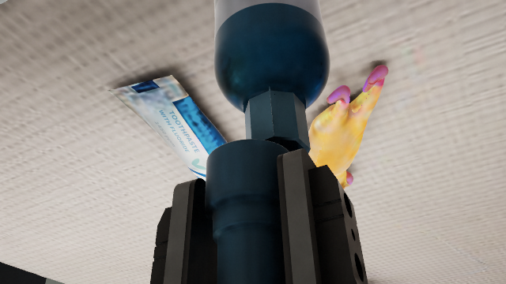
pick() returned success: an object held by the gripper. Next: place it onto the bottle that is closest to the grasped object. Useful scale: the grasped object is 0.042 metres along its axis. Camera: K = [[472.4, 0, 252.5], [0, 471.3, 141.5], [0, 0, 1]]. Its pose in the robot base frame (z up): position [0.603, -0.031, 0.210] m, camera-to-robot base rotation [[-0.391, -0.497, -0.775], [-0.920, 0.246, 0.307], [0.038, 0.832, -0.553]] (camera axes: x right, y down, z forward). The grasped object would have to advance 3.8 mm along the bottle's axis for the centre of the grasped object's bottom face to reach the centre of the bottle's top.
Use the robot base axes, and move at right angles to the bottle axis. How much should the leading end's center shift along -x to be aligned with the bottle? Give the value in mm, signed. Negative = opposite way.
+6
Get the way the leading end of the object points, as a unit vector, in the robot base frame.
[0.00, 0.02, -1.00]
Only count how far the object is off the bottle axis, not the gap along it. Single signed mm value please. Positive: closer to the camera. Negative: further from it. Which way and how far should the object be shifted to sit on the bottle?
-3
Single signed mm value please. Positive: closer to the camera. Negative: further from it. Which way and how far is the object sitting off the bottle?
3
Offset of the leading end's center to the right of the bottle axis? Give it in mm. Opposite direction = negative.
-8
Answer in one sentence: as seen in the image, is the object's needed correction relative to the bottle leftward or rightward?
Its needed correction is rightward.
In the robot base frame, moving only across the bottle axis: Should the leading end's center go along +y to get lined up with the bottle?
No
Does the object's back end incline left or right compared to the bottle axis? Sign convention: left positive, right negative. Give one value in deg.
-1.1
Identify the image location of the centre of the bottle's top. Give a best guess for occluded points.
(278, 153)
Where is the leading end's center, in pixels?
(249, 160)
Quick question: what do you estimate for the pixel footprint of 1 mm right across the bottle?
3.4
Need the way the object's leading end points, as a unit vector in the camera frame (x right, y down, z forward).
[-0.06, -0.83, 0.56]
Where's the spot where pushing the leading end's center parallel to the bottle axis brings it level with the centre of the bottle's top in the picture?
(249, 149)
